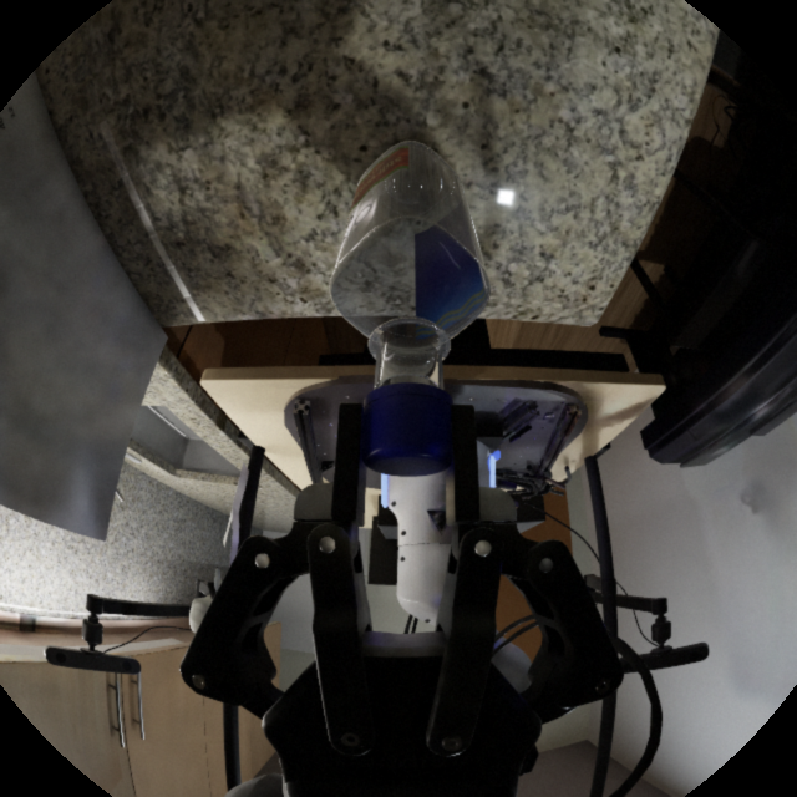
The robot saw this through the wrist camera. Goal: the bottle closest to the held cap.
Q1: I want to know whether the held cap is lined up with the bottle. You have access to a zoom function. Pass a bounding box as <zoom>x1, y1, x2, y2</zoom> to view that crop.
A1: <zoom>310, 300, 510, 500</zoom>
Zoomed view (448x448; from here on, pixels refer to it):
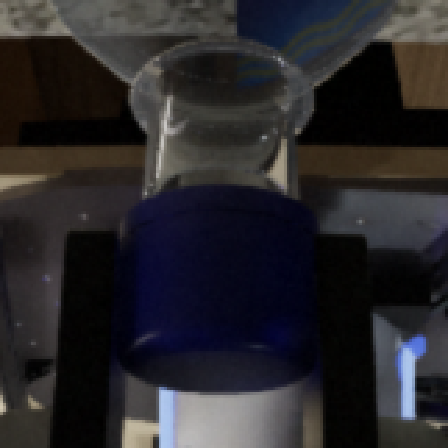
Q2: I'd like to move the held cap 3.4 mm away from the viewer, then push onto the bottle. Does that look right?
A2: Not yet. Tilt the held cap's tail end 3 degrees toward the viewer, pivoting on its leading end. Then make that move, and push it straight on.
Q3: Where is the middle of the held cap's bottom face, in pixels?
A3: (220, 232)
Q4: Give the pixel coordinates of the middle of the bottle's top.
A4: (220, 206)
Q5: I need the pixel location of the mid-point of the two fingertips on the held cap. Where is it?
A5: (219, 256)
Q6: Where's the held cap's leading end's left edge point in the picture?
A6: (120, 232)
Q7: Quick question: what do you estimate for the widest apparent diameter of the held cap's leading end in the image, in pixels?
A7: 200
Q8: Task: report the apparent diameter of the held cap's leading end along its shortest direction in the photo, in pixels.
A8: 90
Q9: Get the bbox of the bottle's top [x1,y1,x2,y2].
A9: [143, 161, 299, 243]
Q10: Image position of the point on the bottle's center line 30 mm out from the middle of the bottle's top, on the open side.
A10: (217, 385)
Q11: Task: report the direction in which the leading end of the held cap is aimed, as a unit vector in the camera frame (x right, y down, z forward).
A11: [0.02, -0.89, 0.46]
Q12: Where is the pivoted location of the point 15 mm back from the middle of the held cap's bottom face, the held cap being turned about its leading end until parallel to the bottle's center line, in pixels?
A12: (218, 324)
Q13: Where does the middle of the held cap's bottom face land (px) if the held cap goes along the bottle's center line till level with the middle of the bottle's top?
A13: (220, 194)
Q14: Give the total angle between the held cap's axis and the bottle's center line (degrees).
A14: 3
